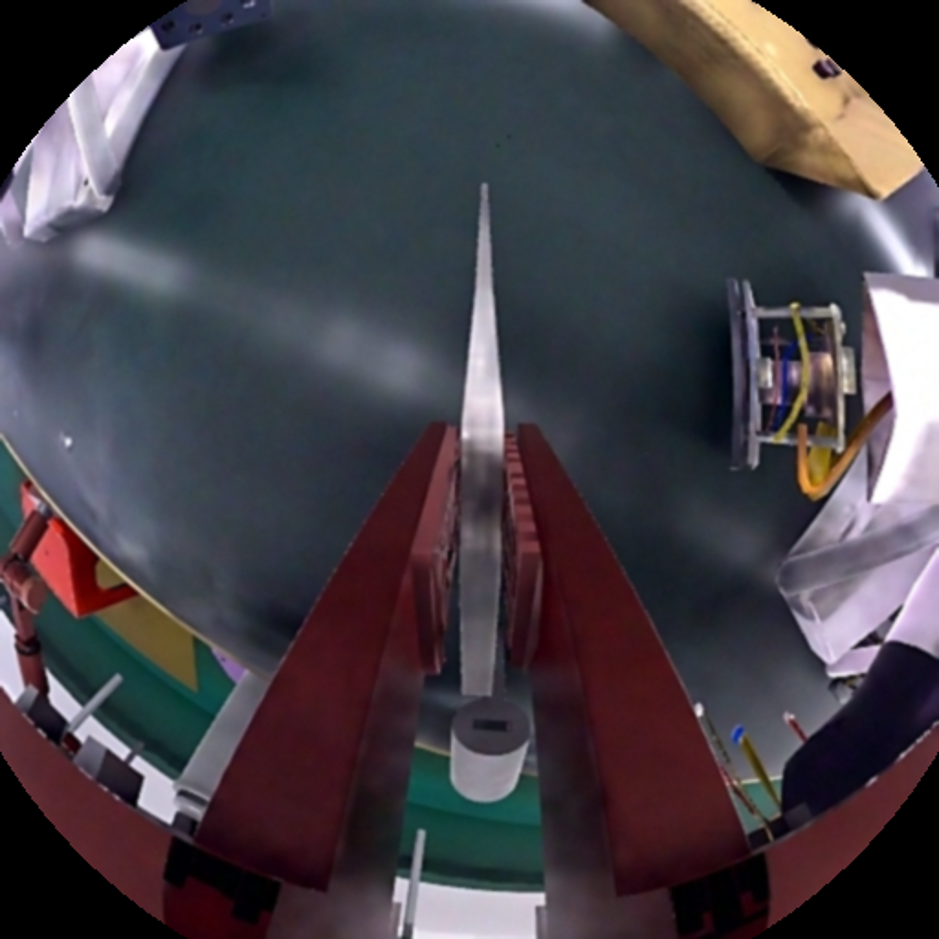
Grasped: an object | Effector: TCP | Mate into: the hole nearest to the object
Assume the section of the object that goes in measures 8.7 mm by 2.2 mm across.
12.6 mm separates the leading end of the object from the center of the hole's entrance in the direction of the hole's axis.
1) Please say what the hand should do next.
Shift the object 5.6 mm right and 2.2 mm towards the camera. Then guide it straight in.
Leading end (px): [476, 692]
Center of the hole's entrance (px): [492, 725]
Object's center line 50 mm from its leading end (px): [482, 541]
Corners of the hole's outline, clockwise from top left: [475, 719], [509, 721], [509, 731], [474, 728]
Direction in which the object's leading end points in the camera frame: [-0.02, 0.96, 0.28]
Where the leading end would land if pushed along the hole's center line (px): [474, 718]
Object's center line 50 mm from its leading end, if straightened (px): [489, 539]
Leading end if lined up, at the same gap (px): [495, 700]
